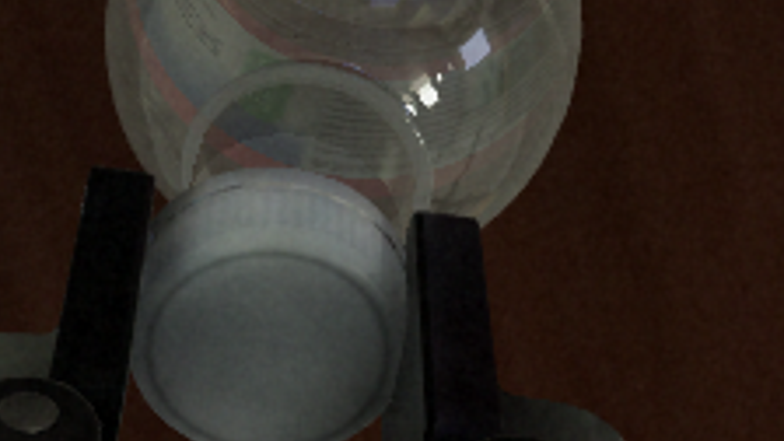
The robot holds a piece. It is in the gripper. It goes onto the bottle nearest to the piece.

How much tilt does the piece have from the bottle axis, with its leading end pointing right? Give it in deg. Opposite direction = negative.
-7
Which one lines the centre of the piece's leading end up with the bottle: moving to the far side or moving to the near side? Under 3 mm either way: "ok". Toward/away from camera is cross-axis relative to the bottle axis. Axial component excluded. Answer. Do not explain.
far side
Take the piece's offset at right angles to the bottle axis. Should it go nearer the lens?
No
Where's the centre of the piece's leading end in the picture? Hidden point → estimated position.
(271, 284)
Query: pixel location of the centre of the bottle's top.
(292, 229)
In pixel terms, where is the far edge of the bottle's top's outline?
(269, 317)
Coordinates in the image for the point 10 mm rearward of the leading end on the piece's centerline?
(268, 343)
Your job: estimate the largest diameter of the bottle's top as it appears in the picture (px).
222
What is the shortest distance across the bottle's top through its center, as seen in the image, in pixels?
185
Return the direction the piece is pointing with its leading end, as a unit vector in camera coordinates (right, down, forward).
[-0.03, -0.43, 0.90]
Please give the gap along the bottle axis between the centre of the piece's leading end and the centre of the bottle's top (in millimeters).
16.8
